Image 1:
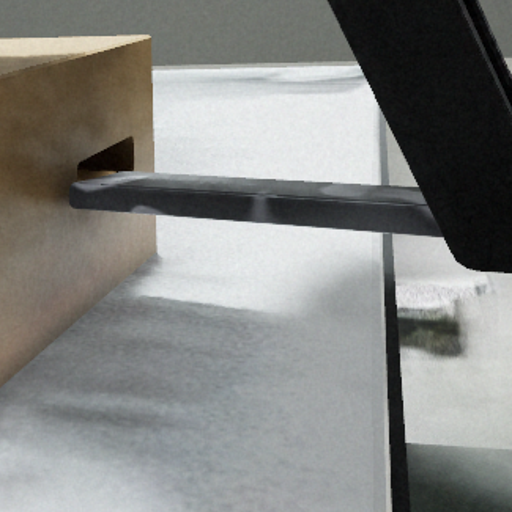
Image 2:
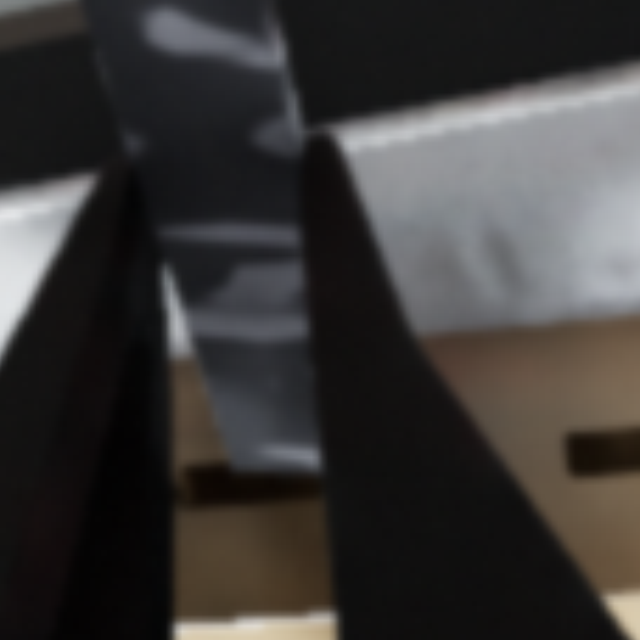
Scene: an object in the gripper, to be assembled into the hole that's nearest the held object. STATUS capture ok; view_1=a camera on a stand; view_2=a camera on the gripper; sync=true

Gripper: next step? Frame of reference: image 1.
Roll the object 8 degrees counterclockwise, as seen from its tail end. Shift the object 3.0 mm up in the image and 5.4 mm away from the camera. Then guide it straight in.

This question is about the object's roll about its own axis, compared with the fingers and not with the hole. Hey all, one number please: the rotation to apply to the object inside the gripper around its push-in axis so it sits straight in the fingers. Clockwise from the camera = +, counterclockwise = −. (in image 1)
-9°

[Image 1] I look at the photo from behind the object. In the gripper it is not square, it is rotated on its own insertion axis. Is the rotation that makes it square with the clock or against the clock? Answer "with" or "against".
against

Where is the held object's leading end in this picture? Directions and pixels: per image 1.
(96, 188)

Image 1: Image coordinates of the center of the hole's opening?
(107, 168)

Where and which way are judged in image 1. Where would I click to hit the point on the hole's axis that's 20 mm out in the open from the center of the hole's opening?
(250, 176)

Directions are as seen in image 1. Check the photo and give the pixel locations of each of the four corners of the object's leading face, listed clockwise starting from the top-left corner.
(68, 182), (121, 170), (120, 194), (68, 209)

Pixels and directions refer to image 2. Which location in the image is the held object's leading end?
(303, 462)

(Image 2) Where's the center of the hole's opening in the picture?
(257, 481)

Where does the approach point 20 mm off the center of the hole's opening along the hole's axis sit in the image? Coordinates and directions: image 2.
(230, 390)

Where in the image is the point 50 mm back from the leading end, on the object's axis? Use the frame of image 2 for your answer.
(232, 205)

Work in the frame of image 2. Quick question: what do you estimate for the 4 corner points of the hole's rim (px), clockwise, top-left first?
(177, 465), (337, 452), (340, 497), (175, 510)

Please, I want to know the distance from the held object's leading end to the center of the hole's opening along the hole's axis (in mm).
0.8 mm

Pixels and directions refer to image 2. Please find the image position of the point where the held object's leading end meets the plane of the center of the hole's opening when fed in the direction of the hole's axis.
(304, 466)

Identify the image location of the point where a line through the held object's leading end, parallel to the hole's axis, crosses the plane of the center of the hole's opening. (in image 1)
(90, 188)
